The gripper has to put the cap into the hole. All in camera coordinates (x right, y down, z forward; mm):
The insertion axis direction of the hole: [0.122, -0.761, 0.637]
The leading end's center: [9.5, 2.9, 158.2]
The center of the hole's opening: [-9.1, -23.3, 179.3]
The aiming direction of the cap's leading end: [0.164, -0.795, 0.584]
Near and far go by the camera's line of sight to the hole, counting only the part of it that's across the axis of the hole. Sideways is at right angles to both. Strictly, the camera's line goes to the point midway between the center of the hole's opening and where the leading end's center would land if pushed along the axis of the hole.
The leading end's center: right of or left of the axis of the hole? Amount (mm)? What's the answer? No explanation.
22 mm right
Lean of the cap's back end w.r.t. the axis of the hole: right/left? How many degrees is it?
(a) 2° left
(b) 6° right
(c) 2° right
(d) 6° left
a
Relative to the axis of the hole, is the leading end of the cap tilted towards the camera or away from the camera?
Towards
